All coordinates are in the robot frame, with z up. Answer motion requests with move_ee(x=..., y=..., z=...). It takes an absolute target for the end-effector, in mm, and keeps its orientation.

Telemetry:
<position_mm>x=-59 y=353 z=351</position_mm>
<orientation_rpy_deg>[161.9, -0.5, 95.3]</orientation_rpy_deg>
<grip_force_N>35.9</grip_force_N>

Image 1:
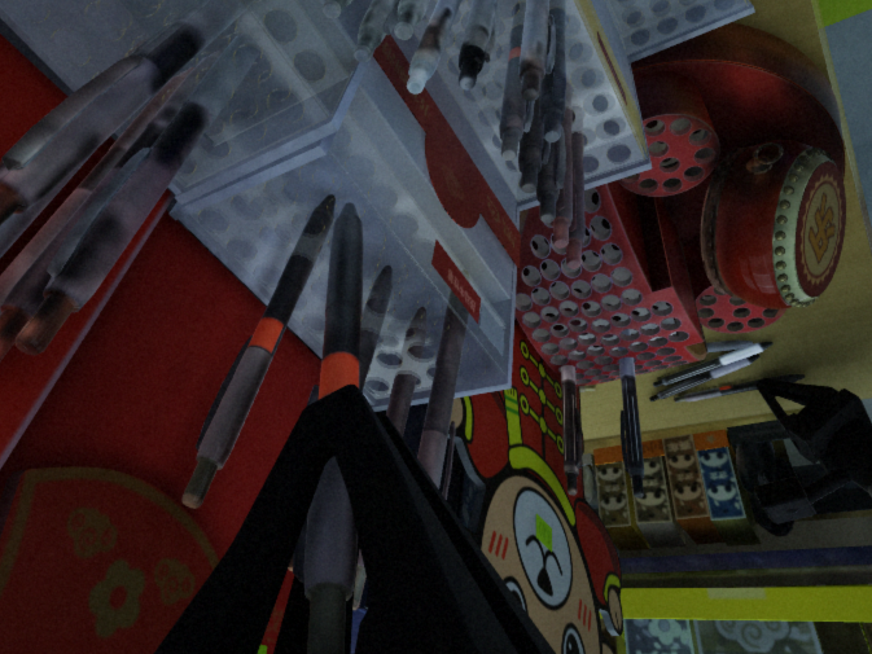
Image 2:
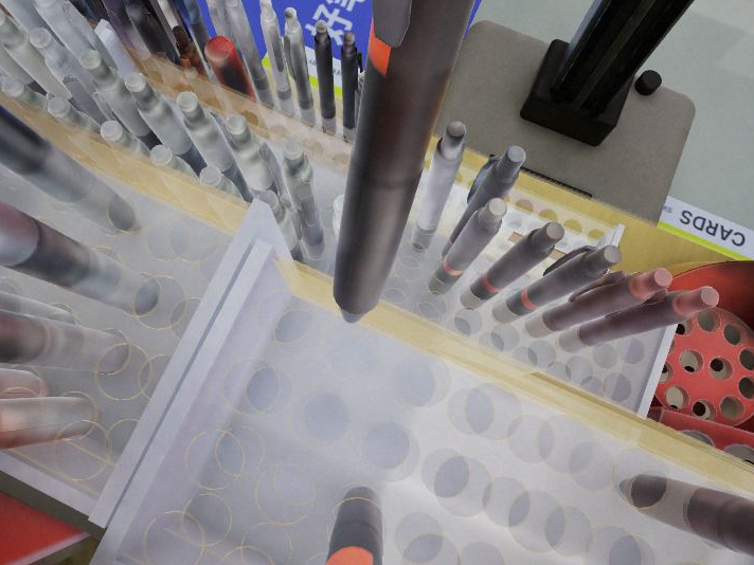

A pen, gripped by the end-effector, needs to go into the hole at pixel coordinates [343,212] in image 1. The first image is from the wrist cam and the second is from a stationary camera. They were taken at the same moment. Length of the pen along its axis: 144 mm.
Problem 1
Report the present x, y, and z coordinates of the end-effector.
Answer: x=-59 y=353 z=351
